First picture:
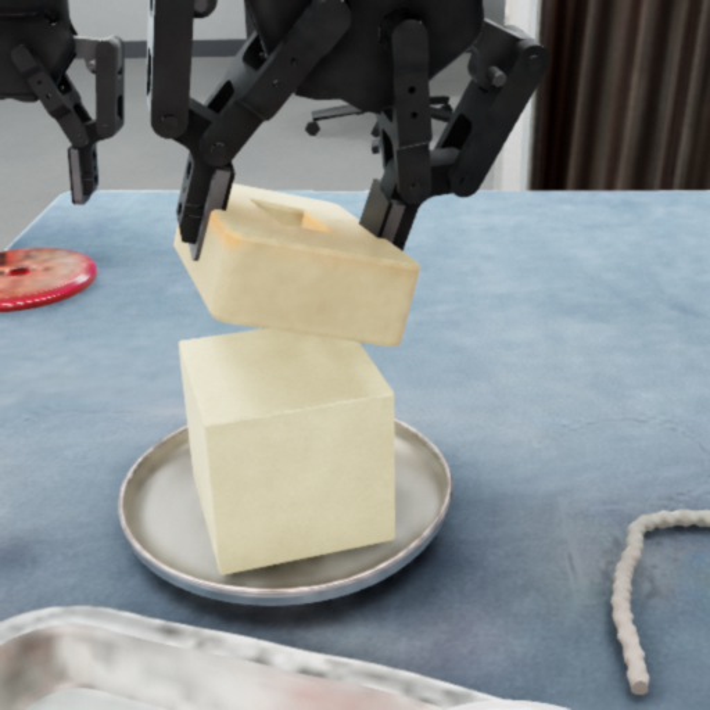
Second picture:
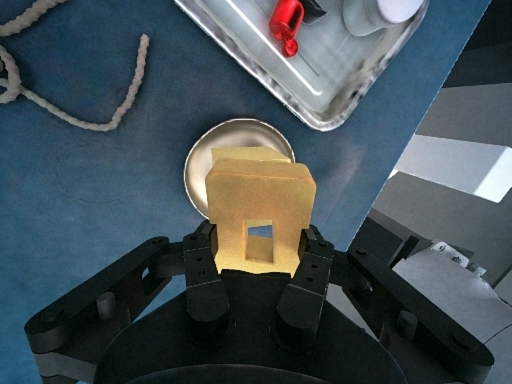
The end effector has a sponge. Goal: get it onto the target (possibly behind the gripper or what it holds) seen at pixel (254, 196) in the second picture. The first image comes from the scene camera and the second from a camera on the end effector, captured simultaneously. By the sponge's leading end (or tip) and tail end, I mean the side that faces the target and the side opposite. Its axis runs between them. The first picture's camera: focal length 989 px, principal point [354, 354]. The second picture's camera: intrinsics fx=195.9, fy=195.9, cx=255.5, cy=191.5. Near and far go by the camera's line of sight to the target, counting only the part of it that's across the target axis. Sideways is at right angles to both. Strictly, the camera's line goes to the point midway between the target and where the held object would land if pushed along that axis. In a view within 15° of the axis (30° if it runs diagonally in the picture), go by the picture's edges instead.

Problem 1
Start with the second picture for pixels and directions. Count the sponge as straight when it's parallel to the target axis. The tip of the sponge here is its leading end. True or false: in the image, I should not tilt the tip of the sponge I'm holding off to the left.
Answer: False
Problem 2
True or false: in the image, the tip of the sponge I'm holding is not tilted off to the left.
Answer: True
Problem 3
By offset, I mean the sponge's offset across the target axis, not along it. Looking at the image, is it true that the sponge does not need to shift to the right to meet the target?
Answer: No
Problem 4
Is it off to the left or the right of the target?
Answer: left
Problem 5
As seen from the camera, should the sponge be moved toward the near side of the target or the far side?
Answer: near
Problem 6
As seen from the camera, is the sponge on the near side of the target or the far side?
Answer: far
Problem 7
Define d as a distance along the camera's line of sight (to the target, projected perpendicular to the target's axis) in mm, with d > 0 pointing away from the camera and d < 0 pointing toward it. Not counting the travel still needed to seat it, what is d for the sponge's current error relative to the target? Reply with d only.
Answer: 6
